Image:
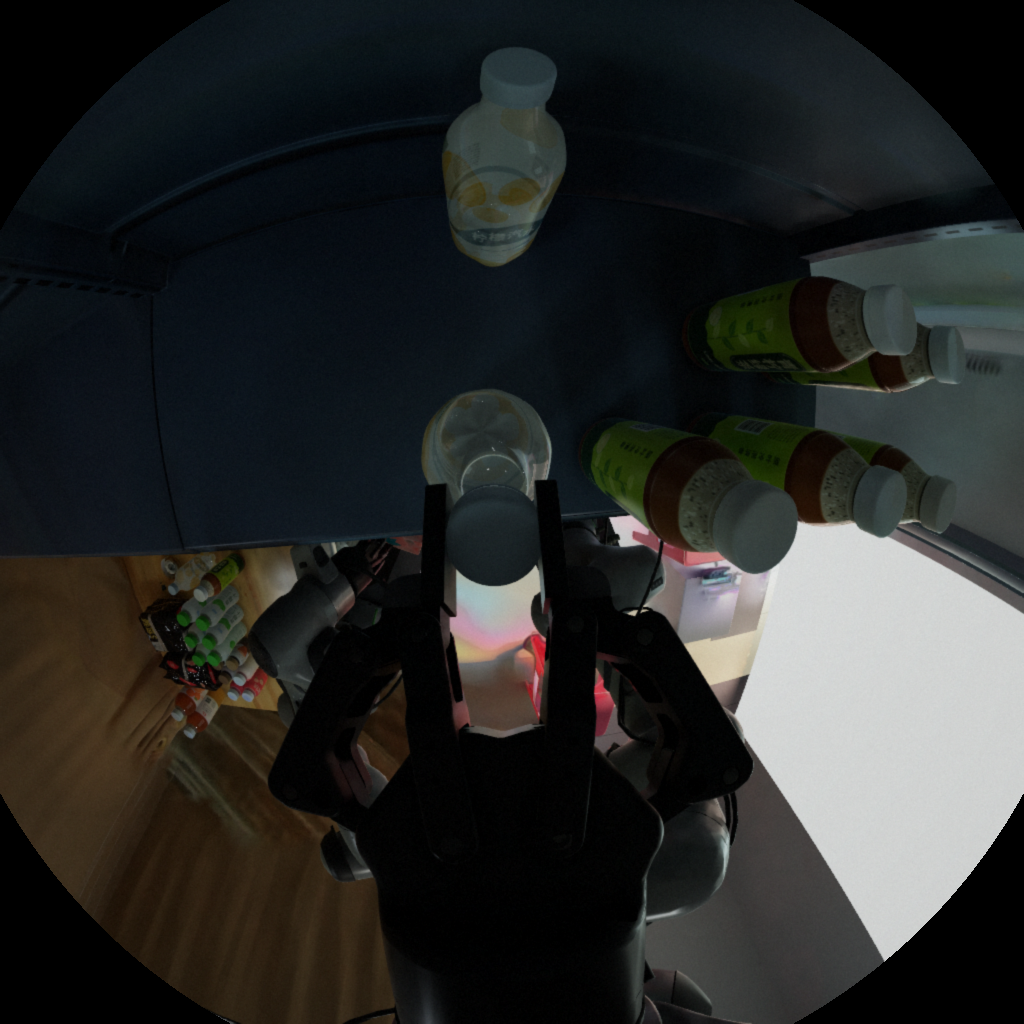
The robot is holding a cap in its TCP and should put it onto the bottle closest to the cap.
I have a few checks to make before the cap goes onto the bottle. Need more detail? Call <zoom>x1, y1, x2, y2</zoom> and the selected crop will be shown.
<zoom>360, 410, 590, 640</zoom>
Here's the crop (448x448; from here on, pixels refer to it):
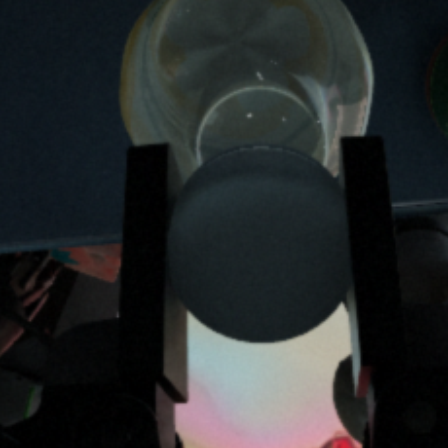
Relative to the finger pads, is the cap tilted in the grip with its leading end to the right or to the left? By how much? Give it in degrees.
1° left
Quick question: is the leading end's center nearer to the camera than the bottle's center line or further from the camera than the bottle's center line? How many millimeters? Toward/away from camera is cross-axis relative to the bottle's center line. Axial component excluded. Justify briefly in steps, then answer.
Leading end at (262, 228), bottle at (259, 150)
Gap along the axis ≈ 9.7 mm
Pushed straight on, it lands at (259, 209)
Its miss has a component of 58.8 px further from the camera
Scale that way ≈ 5.38 px/mm
Offset = 58.8 / 5.38 = 10.9 mm
=> 10.9 mm further
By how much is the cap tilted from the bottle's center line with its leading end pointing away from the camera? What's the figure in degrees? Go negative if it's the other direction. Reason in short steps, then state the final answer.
Leading end at (262, 228)
10 mm back along its center line: (261, 249)
If it were straight, that would be at (265, 250)
The difference has a component of 0.6 px nearer to the camera
At about 5.93 px/mm, that's 0.6 / 5.93 = 0.1 mm
Its rear end leans asin(0.1 / 10) = 1° that way, so its leading end points further from the camera
=> 1
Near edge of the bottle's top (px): (248, 81)
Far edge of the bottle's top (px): (270, 216)
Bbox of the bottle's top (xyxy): [189, 81, 329, 216]
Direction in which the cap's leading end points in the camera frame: [-0.03, -0.30, 0.95]
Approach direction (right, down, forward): [-0.09, -0.31, 0.95]
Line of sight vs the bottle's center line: 15°
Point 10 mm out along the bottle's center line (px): (262, 165)
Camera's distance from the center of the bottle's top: 13.8 cm
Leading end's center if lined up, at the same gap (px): (262, 164)
